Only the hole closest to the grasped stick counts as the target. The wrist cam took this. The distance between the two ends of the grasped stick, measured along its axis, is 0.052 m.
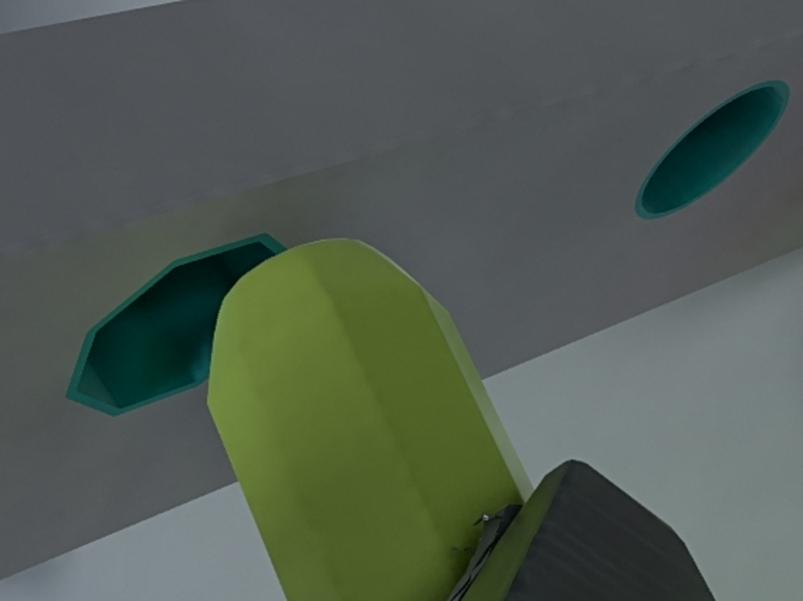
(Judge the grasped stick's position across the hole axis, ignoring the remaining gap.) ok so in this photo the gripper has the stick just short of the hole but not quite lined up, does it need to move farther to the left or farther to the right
farther to the left

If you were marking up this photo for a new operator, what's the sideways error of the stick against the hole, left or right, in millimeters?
Right, 9.3 mm

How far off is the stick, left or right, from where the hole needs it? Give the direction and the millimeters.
9.3 mm right

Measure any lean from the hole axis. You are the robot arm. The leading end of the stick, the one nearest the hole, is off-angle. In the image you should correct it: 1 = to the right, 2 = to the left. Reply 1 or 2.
2

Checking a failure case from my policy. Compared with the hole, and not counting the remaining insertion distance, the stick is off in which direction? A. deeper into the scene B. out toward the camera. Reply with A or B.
B

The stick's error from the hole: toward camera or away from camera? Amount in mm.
Toward camera, 5.6 mm.
